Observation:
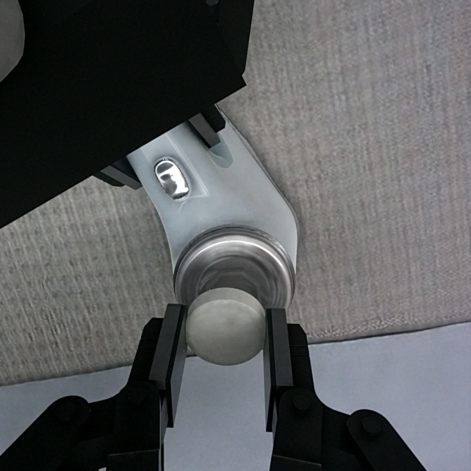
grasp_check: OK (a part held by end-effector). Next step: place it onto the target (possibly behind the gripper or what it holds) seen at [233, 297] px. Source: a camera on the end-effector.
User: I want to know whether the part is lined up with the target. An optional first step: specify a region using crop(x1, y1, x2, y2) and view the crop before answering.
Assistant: crop(150, 210, 310, 370)
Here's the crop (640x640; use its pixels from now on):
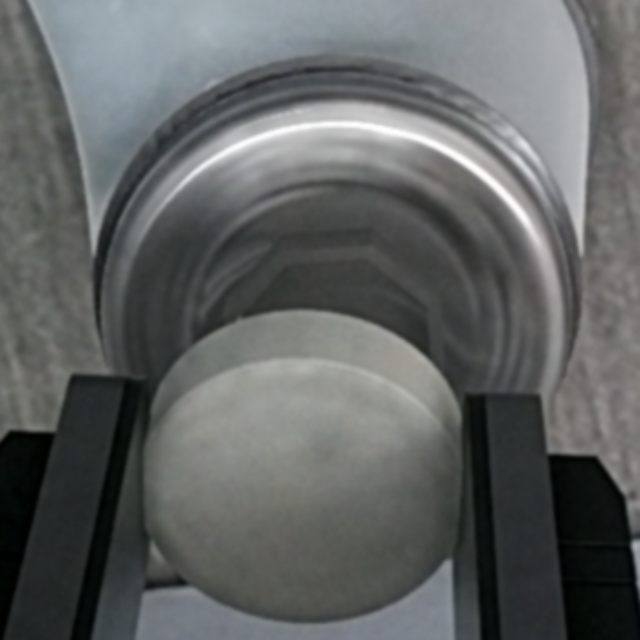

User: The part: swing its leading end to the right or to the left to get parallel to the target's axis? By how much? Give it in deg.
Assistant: Left, 0.9 degrees

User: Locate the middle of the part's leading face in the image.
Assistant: (306, 444)

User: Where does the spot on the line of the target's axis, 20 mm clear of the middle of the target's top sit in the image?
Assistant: (332, 433)

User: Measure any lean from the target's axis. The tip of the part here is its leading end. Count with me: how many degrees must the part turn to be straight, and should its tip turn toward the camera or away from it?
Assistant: 11.4 degrees, away from the camera.

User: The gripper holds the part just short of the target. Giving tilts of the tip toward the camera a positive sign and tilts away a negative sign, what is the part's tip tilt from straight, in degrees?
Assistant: +11.4°

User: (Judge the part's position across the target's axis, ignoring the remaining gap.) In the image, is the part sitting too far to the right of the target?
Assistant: No

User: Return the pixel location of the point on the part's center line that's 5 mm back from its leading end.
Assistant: (303, 477)

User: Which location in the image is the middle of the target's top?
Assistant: (335, 350)

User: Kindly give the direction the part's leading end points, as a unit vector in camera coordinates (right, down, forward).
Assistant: [0.03, -0.45, 0.89]

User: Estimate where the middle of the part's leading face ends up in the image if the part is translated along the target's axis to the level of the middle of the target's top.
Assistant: (312, 350)

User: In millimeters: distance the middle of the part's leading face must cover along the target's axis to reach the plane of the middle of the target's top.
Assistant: 22.5 mm
